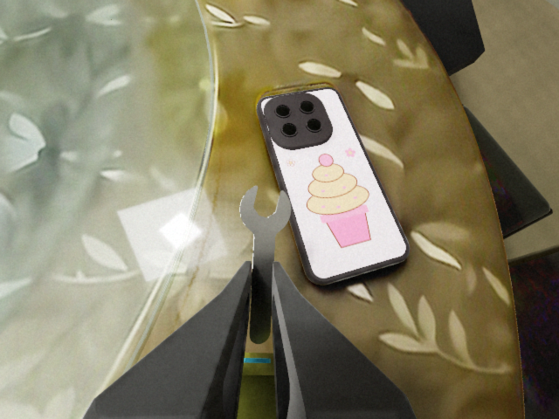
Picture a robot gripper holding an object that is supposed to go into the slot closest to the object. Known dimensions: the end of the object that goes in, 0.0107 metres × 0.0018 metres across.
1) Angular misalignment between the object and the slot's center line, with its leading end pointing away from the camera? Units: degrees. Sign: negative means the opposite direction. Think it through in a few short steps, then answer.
If it were straight, the object would be seen about 53° from end-on
It's seen about 58° from end-on
Its rear end leans 58 - 53 = 5° away from the camera, so its leading end points towards the camera
So: -5

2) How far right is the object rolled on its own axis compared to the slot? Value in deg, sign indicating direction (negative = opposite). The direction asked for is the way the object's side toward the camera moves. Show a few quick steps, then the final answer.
Across its leading end, its midline runs from (251, 343) to (266, 341)
Matched to the slot, that would run from (251, 342) to (266, 343)
So it's rolled about 14° right
So: 14

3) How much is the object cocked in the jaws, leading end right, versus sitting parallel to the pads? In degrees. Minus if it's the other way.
-1

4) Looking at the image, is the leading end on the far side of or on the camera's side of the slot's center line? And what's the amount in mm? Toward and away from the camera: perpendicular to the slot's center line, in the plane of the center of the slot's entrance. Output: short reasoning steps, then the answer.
Leading end at (259, 342), slot at (257, 360)
Gap along the axis ≈ 5.2 mm
Pushed straight in, it lands at (258, 352)
Its miss has a component of 8.0 px away from the camera
Scale that way ≈ 1.52 px/mm
Offset = 8.0 / 1.52 = 5.3 mm
So: far side, 5.3 mm
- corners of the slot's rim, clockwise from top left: (245, 358), (269, 358), (269, 362), (244, 362)
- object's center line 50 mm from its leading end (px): (263, 244)
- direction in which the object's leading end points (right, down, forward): [-0.05, 1.00, 0.03]
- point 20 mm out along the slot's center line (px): (259, 321)
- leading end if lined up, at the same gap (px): (257, 350)
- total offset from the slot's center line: 5.3 mm
